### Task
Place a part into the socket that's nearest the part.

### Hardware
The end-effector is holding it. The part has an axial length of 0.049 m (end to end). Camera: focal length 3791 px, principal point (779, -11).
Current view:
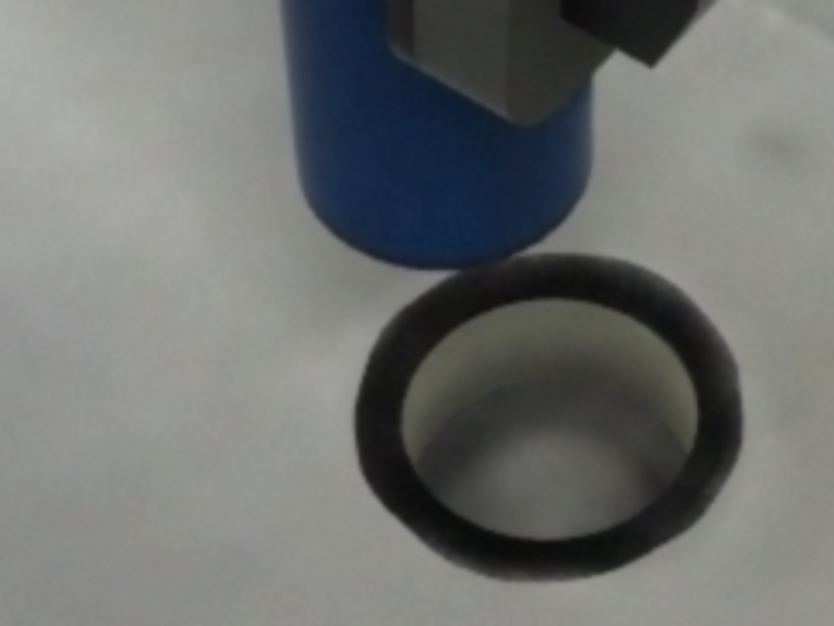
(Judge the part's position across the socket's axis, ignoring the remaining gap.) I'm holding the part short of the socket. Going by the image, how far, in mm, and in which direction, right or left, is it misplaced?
5.0 mm, left
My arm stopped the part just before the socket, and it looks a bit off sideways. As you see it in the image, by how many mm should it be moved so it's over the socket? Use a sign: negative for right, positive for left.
-5.0 mm
